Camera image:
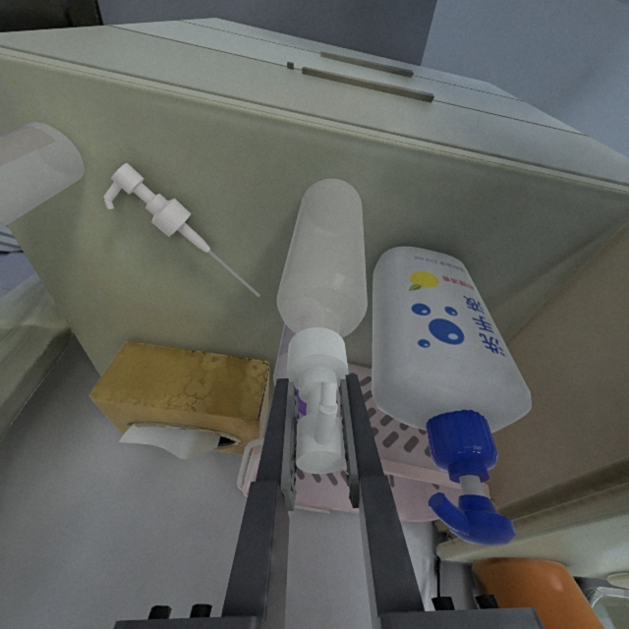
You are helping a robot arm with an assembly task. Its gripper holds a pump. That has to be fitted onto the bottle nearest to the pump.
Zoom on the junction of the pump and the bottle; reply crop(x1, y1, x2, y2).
crop(200, 240, 440, 480)
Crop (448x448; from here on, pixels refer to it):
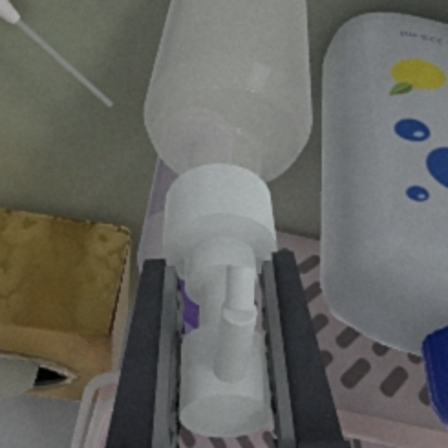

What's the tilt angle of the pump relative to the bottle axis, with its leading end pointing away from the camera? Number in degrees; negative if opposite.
9

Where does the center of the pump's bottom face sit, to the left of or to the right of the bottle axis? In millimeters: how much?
0 mm

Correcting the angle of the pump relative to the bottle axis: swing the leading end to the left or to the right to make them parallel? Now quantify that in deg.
6° right
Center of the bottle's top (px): (223, 157)
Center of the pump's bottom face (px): (218, 201)
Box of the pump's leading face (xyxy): [165, 160, 270, 238]
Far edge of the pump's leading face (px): (215, 238)
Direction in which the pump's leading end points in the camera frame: [-0.03, -0.60, 0.80]
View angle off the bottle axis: 47°

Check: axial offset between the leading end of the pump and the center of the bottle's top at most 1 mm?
No
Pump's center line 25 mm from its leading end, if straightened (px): (208, 297)
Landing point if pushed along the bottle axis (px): (222, 158)
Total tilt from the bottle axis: 11°
